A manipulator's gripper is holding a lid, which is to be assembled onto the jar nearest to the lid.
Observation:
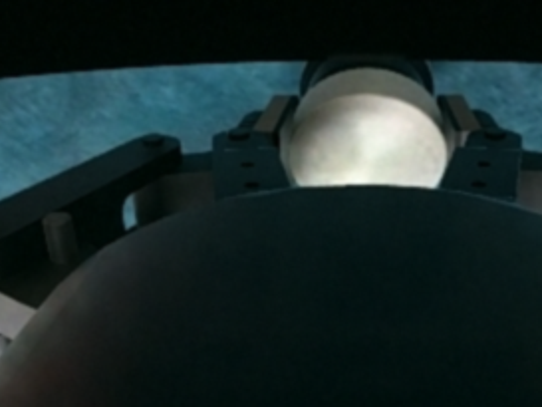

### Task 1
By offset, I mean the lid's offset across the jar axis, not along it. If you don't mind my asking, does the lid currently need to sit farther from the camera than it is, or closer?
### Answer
farther
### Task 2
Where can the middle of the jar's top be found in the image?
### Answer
[366, 118]
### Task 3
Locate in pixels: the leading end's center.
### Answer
[367, 131]
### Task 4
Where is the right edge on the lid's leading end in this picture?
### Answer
[443, 131]
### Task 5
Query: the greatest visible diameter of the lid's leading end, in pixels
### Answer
150
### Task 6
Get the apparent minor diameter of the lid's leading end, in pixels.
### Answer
119
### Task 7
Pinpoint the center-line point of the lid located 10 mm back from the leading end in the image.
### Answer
[367, 154]
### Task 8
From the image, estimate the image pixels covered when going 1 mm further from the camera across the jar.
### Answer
2.9
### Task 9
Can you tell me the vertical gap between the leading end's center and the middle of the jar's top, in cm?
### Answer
0.88
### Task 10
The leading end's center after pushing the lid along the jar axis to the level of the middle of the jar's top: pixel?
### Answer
[368, 112]
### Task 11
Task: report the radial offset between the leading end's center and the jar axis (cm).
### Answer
0.21
